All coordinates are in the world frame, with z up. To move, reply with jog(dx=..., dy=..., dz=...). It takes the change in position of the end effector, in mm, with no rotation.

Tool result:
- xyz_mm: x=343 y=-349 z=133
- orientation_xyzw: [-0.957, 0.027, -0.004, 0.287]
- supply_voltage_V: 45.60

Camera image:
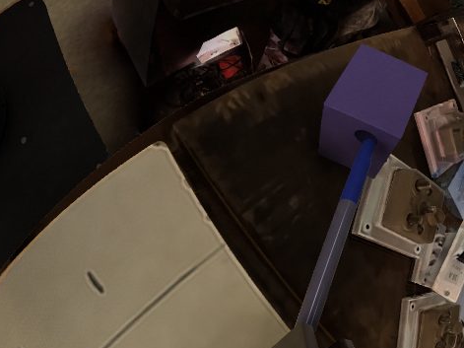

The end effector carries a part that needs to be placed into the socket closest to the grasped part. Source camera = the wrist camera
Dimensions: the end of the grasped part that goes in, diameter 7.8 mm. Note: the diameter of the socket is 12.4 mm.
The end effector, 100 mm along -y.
jog(dx=0, dy=-100, dz=0)

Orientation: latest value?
[-0.957, 0.027, -0.004, 0.287]
